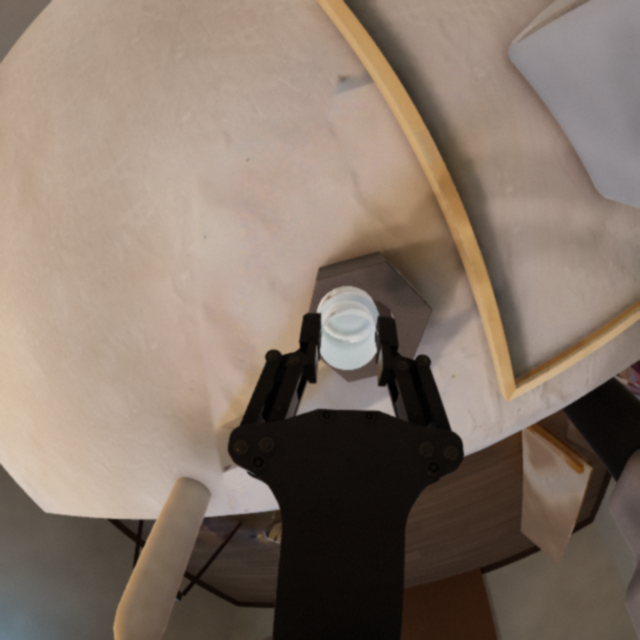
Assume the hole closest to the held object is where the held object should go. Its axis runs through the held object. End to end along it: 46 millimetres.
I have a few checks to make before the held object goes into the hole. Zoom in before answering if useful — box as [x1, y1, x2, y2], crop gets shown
[230, 170, 450, 390]
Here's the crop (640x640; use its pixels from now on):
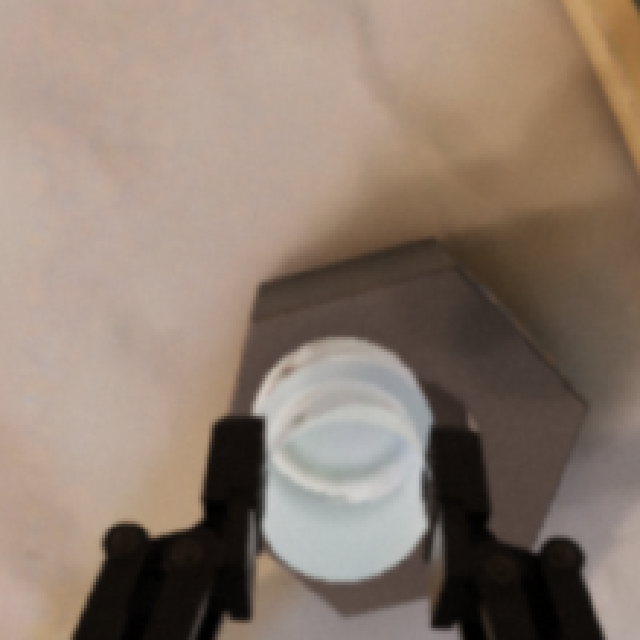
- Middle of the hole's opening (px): (397, 456)
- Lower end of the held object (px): (338, 421)
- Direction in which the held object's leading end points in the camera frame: [0.06, -0.33, 0.94]
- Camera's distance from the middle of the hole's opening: 23.2 cm
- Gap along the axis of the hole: 0.030 m
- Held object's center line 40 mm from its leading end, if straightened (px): (344, 505)
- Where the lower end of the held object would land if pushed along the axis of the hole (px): (335, 376)
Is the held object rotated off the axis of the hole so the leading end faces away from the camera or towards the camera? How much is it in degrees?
Away, 3°
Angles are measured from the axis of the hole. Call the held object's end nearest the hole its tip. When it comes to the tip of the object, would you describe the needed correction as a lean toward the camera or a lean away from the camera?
Toward
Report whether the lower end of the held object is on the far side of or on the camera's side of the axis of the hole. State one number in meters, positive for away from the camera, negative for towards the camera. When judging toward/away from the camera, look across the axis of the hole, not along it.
-0.024
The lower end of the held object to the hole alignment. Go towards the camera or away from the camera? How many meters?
Away, 0.024 m
